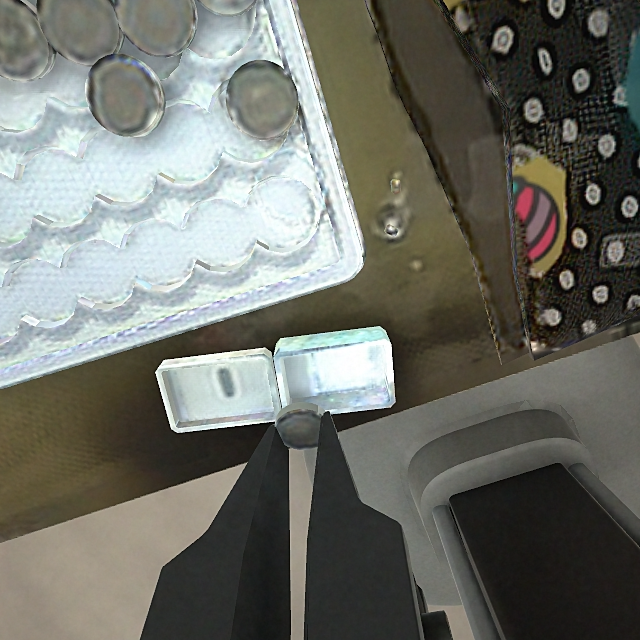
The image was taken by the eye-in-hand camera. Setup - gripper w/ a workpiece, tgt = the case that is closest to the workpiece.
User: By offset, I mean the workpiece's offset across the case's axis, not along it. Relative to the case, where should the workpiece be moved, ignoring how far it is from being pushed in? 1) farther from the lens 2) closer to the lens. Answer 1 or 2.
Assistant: 2
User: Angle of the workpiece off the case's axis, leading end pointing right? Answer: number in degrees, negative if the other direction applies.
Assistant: 1
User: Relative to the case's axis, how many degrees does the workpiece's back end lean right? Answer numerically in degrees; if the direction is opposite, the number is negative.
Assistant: -1
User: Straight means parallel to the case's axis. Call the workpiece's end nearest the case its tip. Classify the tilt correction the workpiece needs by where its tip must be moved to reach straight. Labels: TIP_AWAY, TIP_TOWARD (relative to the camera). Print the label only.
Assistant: TIP_AWAY
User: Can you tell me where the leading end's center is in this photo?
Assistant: (302, 420)
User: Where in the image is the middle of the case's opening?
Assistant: (335, 380)
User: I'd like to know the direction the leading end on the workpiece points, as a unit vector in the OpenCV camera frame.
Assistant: [-0.01, -0.52, 0.85]
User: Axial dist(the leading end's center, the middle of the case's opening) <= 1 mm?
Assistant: No
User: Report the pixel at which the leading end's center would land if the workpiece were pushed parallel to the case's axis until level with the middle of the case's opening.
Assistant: (303, 389)
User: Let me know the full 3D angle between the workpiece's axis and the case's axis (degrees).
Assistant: 12°
